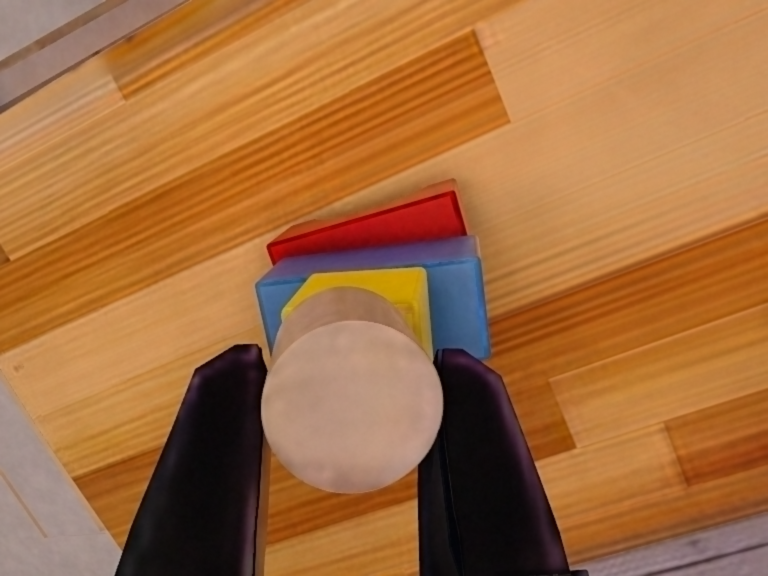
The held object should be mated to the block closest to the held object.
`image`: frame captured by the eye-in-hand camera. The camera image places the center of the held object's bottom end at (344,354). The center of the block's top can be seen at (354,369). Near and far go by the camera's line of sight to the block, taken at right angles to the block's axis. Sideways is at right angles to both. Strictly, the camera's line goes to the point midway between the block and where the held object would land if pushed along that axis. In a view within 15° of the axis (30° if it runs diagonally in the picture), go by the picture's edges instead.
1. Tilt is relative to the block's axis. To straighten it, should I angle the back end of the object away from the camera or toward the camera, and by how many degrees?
Away from the camera, 12 degrees
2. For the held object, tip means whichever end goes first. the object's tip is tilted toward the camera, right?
no
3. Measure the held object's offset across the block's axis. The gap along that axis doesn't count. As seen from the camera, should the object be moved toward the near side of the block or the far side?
far
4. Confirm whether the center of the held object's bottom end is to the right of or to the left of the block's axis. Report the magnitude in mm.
3.1 mm left
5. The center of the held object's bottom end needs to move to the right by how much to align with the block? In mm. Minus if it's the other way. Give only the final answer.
3.1
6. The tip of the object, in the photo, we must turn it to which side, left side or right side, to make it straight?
right
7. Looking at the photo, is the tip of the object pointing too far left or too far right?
It's pointing too far left.
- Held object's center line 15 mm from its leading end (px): (348,378)
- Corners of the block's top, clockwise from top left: (278,311), (418,303), (428,426), (296,429)
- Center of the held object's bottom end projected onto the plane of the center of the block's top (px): (351,339)
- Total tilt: 15 degrees
